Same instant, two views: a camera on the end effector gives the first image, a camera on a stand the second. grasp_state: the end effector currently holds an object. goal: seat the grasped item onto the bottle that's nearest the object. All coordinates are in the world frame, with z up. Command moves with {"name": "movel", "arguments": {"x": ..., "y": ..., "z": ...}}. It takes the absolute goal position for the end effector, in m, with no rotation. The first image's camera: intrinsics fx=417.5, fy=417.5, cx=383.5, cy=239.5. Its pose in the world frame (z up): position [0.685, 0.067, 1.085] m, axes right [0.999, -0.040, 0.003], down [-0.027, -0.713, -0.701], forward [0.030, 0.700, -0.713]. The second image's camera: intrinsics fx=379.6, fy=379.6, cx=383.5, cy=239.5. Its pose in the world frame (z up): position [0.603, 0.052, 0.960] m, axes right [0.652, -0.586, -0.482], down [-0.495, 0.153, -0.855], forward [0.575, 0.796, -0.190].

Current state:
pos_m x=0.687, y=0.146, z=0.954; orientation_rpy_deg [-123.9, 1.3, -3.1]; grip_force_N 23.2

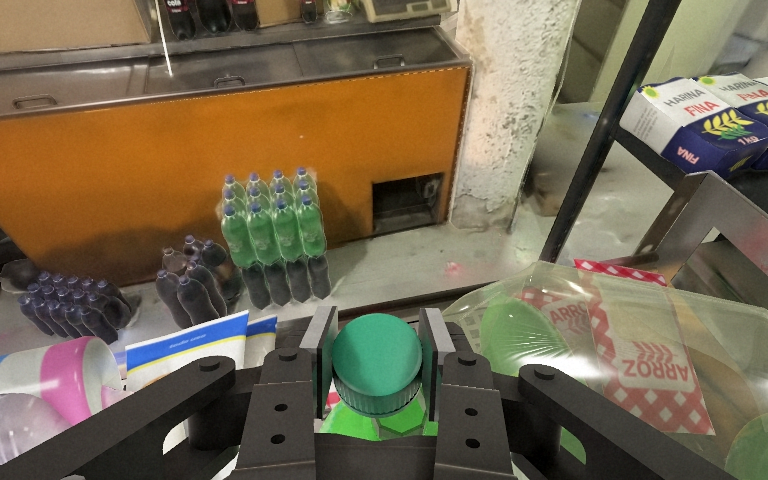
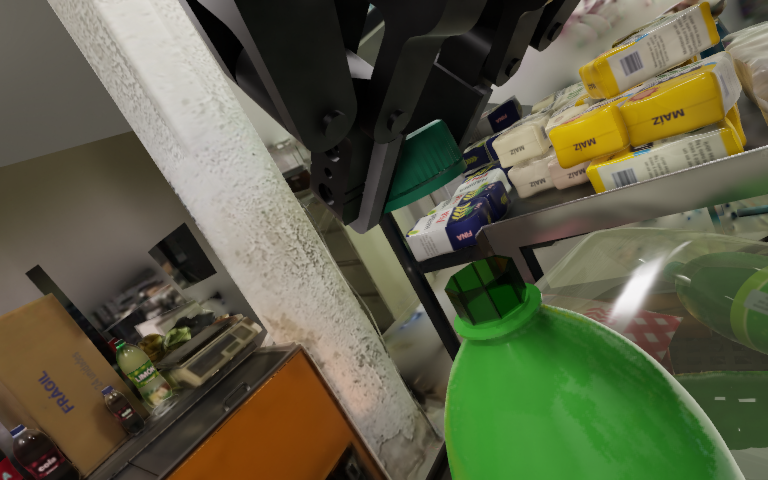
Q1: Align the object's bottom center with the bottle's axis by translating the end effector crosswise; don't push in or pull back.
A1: {"name": "movel", "arguments": {"x": 0.696, "y": 0.150, "z": 0.954}}
